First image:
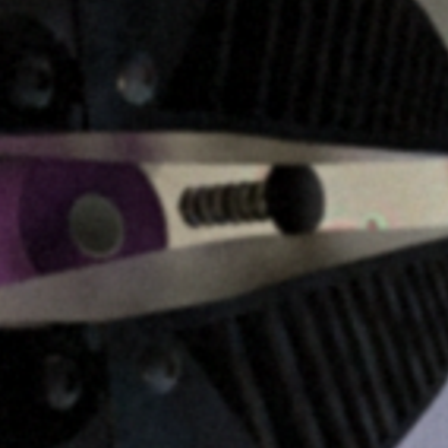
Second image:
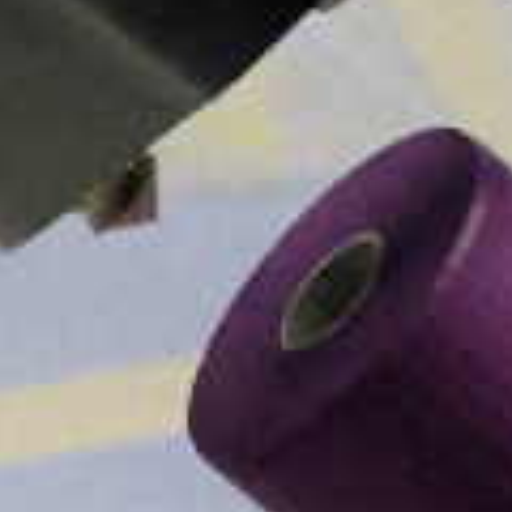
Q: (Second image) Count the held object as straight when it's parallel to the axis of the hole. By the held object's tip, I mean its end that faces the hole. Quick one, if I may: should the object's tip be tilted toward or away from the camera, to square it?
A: Away
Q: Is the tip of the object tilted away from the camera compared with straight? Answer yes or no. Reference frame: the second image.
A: no
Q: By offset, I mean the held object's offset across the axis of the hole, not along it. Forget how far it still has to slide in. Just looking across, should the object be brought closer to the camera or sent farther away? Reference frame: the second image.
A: closer
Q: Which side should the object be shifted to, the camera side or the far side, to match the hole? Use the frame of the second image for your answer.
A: The camera side, 1 mm.
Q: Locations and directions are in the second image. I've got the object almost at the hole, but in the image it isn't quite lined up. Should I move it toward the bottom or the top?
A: top
